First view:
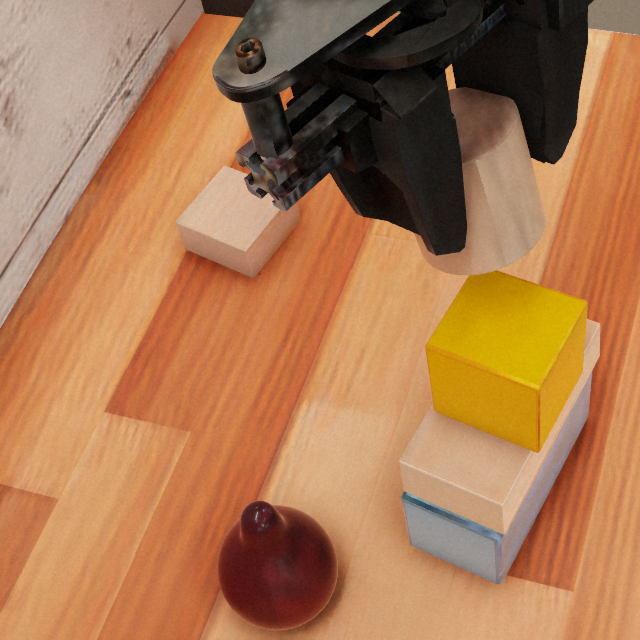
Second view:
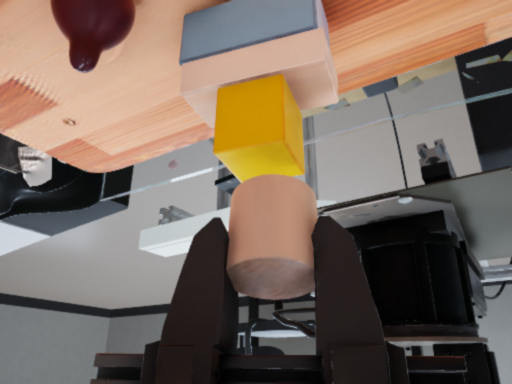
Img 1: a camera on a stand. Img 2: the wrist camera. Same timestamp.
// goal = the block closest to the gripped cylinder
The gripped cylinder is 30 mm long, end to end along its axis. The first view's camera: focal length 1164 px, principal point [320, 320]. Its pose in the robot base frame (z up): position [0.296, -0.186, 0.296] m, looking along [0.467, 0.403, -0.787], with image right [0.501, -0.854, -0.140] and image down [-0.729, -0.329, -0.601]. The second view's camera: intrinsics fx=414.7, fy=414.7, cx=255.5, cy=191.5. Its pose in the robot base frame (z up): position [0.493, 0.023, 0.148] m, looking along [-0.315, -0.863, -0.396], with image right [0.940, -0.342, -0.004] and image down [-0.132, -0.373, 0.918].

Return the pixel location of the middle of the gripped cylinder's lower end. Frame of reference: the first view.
[482, 232]
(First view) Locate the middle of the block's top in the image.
[506, 322]
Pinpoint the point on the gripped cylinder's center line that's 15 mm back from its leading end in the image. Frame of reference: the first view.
[466, 181]
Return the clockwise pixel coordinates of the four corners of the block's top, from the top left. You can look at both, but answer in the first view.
[476, 260], [589, 299], [540, 390], [422, 346]
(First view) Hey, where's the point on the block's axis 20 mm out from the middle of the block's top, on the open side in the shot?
[505, 268]
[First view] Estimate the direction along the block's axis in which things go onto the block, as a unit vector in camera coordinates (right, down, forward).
[0.14, 0.60, 0.79]
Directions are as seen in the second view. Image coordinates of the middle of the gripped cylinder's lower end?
[273, 200]
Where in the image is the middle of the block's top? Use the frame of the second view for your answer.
[261, 164]
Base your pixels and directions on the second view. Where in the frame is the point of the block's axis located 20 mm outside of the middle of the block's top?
[261, 213]
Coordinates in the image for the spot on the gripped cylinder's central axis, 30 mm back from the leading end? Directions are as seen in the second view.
[272, 280]
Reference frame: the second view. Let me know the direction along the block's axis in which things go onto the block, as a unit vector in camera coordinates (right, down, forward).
[0.00, -0.92, 0.40]
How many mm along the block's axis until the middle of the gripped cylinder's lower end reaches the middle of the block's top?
19.6 mm
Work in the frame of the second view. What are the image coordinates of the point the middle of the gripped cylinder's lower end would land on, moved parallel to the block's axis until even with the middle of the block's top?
[273, 150]
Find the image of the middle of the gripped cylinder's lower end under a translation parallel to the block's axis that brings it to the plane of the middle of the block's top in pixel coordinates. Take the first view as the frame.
[484, 286]
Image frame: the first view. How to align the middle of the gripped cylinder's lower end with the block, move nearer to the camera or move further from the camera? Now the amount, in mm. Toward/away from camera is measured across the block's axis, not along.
nearer, 11.3 mm
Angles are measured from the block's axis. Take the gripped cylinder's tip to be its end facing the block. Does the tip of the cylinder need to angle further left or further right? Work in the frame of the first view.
Further left
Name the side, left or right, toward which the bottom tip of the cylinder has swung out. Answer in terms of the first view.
right
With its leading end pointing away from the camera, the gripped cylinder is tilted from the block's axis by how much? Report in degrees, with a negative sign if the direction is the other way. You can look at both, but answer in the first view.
-9
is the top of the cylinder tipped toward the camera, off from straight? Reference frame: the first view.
no
